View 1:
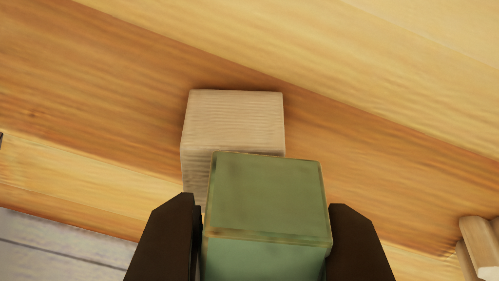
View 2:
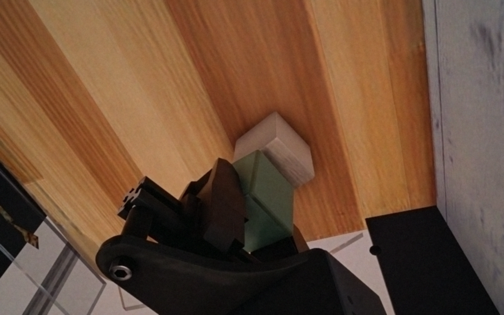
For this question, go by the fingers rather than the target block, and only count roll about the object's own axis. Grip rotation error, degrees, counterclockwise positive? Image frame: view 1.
-5.4°
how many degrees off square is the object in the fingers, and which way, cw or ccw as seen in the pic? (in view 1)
5.4° cw
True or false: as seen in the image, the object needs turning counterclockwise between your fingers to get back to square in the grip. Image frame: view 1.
True
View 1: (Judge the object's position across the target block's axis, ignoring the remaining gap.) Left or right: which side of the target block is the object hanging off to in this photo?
right
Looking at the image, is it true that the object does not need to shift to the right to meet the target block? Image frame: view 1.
Yes
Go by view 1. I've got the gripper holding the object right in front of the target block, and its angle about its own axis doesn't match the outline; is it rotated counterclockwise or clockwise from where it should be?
It's rotated 4.7° clockwise from where it should be.
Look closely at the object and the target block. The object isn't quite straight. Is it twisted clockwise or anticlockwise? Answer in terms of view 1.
clockwise
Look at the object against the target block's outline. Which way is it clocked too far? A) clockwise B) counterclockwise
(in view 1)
A
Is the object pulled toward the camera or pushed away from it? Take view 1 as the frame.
pulled
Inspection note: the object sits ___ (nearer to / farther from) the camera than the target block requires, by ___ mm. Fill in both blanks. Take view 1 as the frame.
Nearer to, 6 mm
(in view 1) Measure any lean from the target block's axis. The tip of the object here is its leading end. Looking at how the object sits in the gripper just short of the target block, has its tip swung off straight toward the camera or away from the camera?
Its tip has swung 5.9° away from the camera.
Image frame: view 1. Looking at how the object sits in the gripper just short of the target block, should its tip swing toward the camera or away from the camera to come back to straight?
Its tip should swing 5.9° toward the camera.
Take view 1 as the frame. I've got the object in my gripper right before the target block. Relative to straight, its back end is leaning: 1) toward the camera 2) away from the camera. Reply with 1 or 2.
1
